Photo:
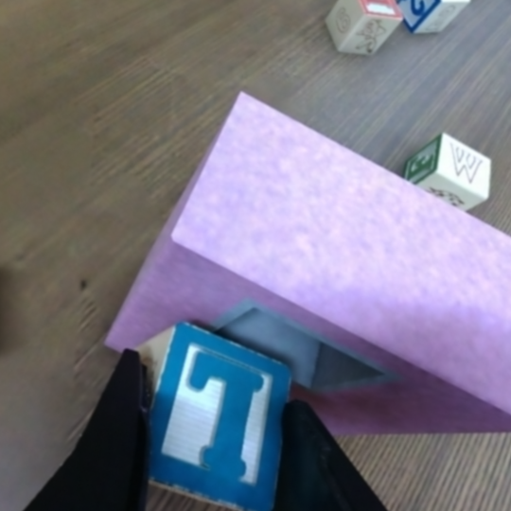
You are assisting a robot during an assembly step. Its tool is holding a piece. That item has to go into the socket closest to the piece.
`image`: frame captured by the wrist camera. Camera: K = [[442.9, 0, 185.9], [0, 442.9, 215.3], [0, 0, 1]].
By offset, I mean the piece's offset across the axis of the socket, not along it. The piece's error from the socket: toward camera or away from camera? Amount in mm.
Away from camera, 7.2 mm.

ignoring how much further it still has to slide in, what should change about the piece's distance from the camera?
make it closer

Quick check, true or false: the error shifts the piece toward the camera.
False

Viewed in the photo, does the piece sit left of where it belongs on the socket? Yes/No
Yes

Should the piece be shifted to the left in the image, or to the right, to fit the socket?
It should be shifted to the right.

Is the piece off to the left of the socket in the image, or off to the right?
It's off to the left.

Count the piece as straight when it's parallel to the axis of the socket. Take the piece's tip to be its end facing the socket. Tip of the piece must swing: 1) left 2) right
2

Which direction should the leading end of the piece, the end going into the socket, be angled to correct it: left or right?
right

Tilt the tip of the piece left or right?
Right
